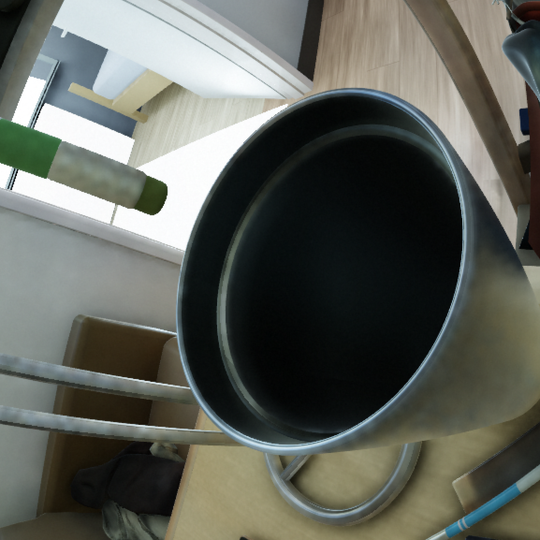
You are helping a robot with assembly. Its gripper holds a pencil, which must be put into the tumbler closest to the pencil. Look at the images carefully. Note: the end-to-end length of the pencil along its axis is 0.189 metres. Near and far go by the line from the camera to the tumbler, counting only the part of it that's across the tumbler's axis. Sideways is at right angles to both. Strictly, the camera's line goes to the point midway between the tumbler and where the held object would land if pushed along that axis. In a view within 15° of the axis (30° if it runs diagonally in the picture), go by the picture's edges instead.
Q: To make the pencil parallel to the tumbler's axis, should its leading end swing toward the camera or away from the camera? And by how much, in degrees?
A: away, 9°
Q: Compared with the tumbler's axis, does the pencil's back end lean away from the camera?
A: yes
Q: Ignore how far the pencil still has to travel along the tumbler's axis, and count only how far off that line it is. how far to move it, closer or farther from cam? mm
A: closer, 1.5 mm
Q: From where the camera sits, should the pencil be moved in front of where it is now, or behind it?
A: in front
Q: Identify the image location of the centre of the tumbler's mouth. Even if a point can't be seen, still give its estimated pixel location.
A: (282, 253)
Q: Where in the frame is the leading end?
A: (162, 201)
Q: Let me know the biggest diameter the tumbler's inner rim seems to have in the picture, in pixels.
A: 366 px
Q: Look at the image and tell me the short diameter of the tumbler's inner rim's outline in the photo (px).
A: 264 px
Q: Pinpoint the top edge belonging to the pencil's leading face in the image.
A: (169, 184)
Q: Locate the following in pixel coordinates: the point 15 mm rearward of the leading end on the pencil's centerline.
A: (79, 168)
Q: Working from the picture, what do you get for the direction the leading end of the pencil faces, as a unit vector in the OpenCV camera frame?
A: [0.87, 0.29, 0.39]
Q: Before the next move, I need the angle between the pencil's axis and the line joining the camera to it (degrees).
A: 75°
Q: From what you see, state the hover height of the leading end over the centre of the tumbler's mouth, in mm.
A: 28.0 mm
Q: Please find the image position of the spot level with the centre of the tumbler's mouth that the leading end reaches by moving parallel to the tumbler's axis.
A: (278, 250)
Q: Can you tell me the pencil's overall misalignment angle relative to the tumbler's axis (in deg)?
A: 9°
